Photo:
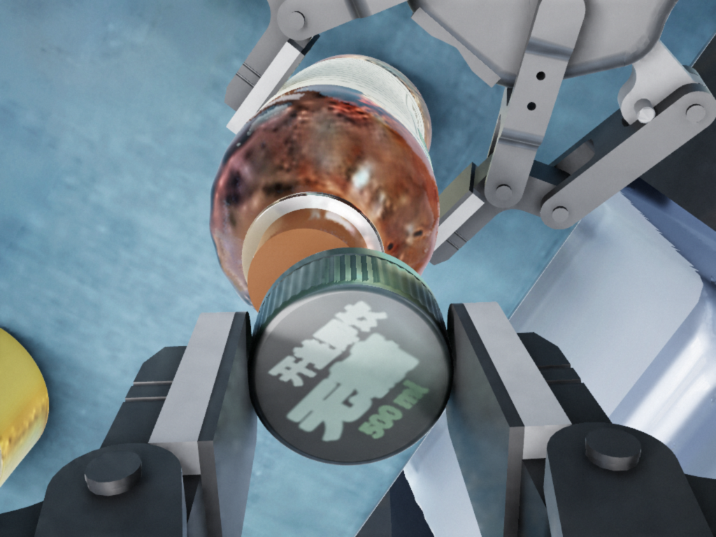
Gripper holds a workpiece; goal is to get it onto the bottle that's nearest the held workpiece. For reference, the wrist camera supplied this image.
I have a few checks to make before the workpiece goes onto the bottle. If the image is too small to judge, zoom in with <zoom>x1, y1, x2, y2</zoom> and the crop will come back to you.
<zoom>160, 60, 530, 430</zoom>
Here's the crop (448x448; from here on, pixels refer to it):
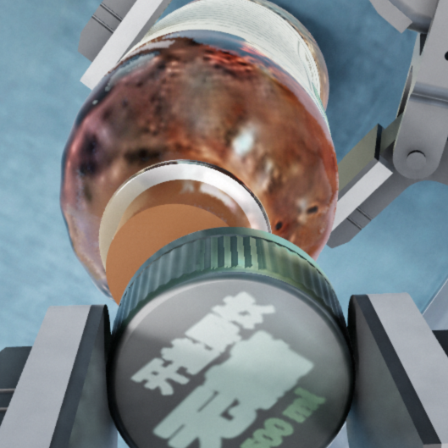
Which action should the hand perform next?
Swing the workpiece's rear end 4° left, pivoting on its leading end. Move the workpiece 0.0091 m left and 0.0069 m away from the camera. Then slide it straight on.
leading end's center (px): [229, 333]
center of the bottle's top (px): [177, 272]
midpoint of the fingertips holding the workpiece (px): [233, 392]
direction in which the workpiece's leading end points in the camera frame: [-0.05, -0.34, 0.94]
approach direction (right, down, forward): [0.01, -0.36, 0.93]
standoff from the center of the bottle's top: 0.0357 m
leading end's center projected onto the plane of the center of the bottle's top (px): [234, 242]
